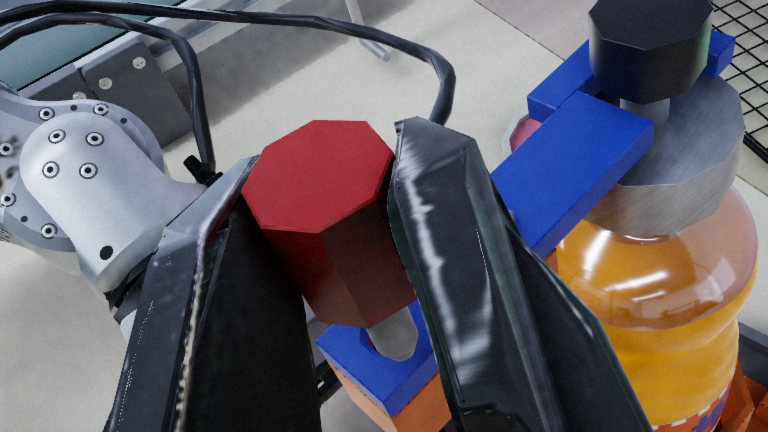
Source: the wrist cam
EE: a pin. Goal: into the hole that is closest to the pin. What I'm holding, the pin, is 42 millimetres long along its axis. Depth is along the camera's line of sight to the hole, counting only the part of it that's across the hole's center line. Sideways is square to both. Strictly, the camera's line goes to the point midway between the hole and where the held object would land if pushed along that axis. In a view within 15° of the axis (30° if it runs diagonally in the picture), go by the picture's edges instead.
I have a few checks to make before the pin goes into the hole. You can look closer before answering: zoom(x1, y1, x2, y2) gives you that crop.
zoom(240, 132, 540, 432)
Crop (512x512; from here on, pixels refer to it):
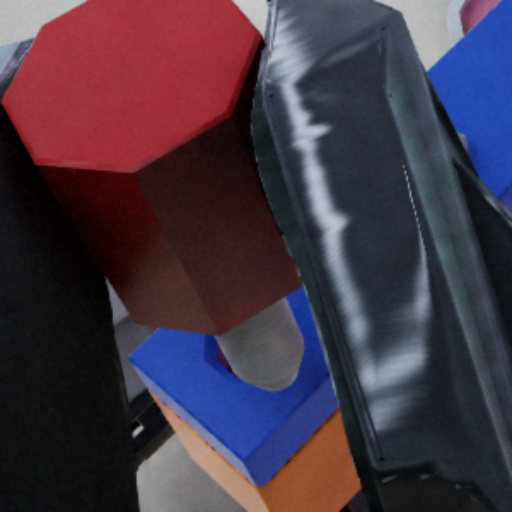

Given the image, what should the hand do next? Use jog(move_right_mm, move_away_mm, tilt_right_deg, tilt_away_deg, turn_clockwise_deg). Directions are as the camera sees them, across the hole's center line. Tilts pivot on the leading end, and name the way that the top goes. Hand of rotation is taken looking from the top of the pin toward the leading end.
jog(-0.6, 8.0, 1, -1, 0)

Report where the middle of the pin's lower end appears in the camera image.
x=276, y=372

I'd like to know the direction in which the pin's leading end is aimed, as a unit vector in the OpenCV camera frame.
[0.26, 0.63, 0.73]

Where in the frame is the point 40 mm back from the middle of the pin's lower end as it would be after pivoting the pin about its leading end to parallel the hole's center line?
x=147, y=88

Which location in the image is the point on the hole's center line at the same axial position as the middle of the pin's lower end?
x=241, y=309

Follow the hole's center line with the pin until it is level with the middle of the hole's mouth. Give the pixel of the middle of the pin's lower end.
x=288, y=398

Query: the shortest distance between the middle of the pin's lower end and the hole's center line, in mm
8.0 mm
